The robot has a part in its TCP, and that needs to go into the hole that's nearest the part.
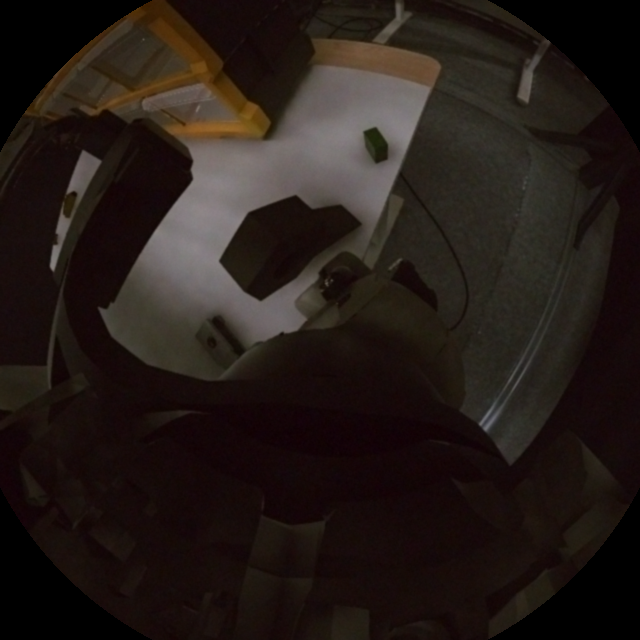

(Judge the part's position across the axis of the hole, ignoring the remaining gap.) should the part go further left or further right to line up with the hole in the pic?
further right

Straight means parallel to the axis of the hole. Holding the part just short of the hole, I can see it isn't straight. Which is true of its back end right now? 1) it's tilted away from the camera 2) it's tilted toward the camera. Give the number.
1
